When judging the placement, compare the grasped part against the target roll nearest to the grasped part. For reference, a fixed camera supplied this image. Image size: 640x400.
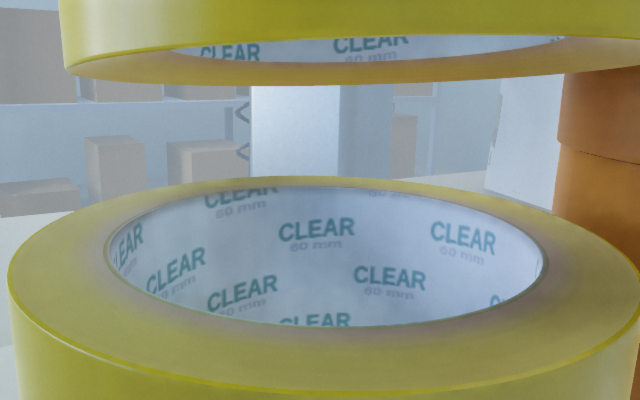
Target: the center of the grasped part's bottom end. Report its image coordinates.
(364, 72)
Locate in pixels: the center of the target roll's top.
(325, 232)
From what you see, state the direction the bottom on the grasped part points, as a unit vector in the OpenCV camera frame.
[0.02, 0.99, 0.15]
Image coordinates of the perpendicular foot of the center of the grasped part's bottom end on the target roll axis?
(330, 73)
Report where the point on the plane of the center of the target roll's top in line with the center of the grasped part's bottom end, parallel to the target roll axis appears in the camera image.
(358, 215)
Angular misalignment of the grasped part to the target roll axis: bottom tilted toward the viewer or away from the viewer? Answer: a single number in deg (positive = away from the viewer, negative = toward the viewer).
-5
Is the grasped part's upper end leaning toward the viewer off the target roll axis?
No
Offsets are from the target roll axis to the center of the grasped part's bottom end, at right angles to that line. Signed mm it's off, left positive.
-7.0 mm
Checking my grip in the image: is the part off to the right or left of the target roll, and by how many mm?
Right, 7.0 mm
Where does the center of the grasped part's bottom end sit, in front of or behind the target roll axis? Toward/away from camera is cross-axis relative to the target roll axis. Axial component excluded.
Behind
